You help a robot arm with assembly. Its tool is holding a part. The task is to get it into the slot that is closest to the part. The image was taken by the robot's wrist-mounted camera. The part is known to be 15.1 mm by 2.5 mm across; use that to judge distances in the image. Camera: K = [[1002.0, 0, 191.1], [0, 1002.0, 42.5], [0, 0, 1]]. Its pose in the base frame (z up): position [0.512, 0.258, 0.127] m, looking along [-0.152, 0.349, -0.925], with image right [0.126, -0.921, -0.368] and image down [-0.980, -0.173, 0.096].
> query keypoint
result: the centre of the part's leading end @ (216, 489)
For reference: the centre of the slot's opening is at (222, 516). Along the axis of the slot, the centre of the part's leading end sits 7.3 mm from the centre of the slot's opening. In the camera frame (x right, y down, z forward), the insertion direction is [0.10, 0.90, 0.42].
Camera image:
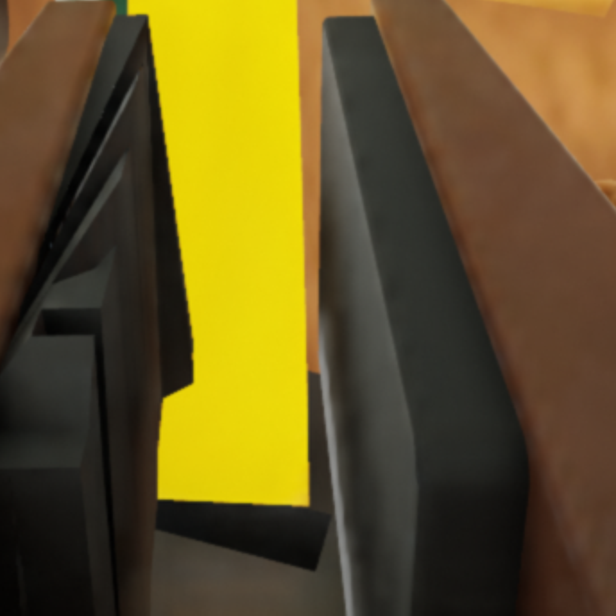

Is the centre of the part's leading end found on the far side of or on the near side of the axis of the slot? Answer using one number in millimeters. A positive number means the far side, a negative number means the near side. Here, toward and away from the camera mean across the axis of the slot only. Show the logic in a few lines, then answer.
Leading end at (216, 489), slot at (222, 516)
Gap along the axis ≈ 7.3 mm
Pushed straight in, it lands at (223, 550)
Its miss has a component of 33.5 px to the near side
Scale that way ≈ 9.93 px/mm
Offset = 33.5 / 9.93 = 3.4 mm
=> -3.4
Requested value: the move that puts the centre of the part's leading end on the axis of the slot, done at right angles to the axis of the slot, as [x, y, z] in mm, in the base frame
[0.9, 1.3, -3.0]
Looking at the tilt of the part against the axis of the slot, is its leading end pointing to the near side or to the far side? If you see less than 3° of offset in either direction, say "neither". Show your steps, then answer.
Leading end at (216, 489)
30 mm back along its center line: (215, 184)
If it were straight, that would be at (178, 183)
The difference has a component of 3.6 px to the near side
At about 7.88 px/mm, that's 3.6 / 7.88 = 0.5 mm
Its back end leans asin(0.5 / 30) = 1° that way, so its leading end points to the far side
=> neither
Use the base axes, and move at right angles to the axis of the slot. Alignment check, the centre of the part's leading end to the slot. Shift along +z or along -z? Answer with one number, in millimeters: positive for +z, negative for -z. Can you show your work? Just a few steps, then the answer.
Move right ≈ 0.3 mm, along [0.24, -0.88, -0.40]
Move to the far side ≈ 3.4 mm, along [0.26, 0.46, -0.85]
z: 0.3 × -0.4 + 3.4 × -0.85 = -3.0 mm
=> -3.0
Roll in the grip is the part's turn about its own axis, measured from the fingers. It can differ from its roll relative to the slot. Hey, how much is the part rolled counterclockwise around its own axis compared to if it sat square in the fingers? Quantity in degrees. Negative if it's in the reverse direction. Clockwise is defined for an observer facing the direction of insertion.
-1
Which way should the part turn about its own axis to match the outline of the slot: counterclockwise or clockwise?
clockwise
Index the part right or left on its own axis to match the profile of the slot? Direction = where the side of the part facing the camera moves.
left
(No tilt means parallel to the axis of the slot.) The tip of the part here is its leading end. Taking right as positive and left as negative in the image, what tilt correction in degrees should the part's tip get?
5°
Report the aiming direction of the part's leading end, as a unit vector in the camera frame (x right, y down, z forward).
[0.01, 0.90, 0.43]
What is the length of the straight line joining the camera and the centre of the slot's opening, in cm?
9.8 cm
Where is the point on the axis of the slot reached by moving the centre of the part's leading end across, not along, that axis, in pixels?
(215, 456)
